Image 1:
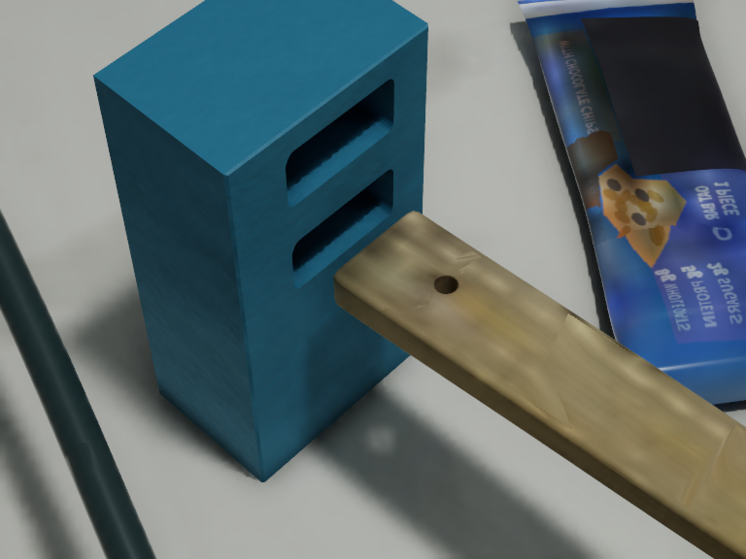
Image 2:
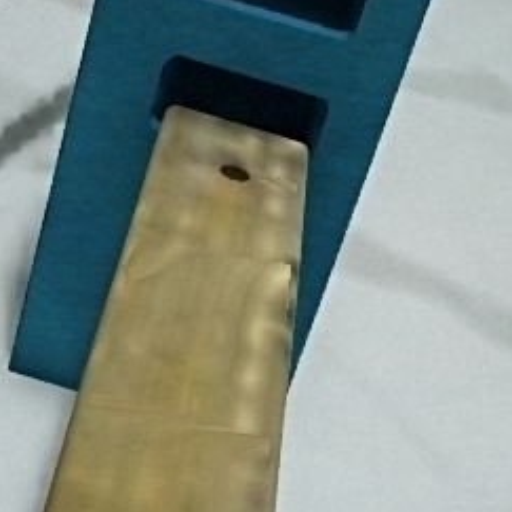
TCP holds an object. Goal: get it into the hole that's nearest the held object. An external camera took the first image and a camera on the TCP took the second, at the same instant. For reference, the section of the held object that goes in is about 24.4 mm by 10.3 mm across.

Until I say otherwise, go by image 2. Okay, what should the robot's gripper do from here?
Move the object 2 mm closer to the camera. Then guide it straight in.
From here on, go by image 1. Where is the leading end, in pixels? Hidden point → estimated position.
(371, 253)
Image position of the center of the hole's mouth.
(344, 229)
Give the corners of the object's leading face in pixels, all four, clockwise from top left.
(329, 273), (411, 205), (411, 235), (331, 303)
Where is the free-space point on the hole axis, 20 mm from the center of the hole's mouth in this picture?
(416, 283)
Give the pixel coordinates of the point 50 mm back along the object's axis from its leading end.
(566, 391)
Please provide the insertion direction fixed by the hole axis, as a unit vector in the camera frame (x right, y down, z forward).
[-0.72, -0.55, 0.42]
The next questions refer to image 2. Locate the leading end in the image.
(231, 145)
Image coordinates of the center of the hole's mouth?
(237, 114)
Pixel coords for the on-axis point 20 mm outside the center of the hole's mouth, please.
(223, 169)
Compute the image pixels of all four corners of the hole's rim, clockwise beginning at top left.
(166, 51), (332, 101), (306, 175), (146, 127)
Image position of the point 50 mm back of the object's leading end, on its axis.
(195, 312)
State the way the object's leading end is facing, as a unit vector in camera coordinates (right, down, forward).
[0.12, -0.40, 0.91]
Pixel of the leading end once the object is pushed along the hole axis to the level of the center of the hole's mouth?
(236, 126)
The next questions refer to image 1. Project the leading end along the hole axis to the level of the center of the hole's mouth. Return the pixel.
(345, 234)
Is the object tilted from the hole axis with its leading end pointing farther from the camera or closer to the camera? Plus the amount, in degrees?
farther, 1°
